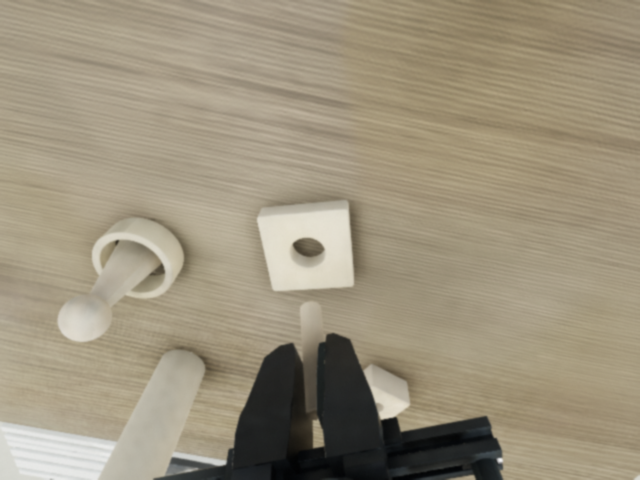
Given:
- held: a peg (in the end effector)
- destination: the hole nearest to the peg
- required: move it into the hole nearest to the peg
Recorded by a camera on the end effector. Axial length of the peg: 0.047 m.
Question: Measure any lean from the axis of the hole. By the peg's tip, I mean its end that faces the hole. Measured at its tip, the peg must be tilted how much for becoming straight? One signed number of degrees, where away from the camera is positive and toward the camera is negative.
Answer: +9°
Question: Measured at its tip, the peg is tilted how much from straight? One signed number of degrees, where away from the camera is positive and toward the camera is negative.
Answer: -9°
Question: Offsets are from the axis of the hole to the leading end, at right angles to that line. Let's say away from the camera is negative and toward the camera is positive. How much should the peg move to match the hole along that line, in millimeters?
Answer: +5.5 mm
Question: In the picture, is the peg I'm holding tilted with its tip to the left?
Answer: Yes
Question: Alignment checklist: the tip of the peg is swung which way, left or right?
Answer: left
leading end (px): [310, 307]
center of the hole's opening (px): [307, 253]
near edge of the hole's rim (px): [309, 238]
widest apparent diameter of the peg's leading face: 21 px
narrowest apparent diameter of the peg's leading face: 13 px
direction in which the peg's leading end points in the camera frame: [-0.08, -0.66, 0.75]
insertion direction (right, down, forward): [0.06, -0.52, 0.85]
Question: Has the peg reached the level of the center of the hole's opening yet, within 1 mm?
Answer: no
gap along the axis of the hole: 32.2 mm
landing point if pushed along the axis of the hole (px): [315, 263]
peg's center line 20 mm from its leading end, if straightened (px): [306, 341]
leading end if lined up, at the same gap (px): [300, 295]
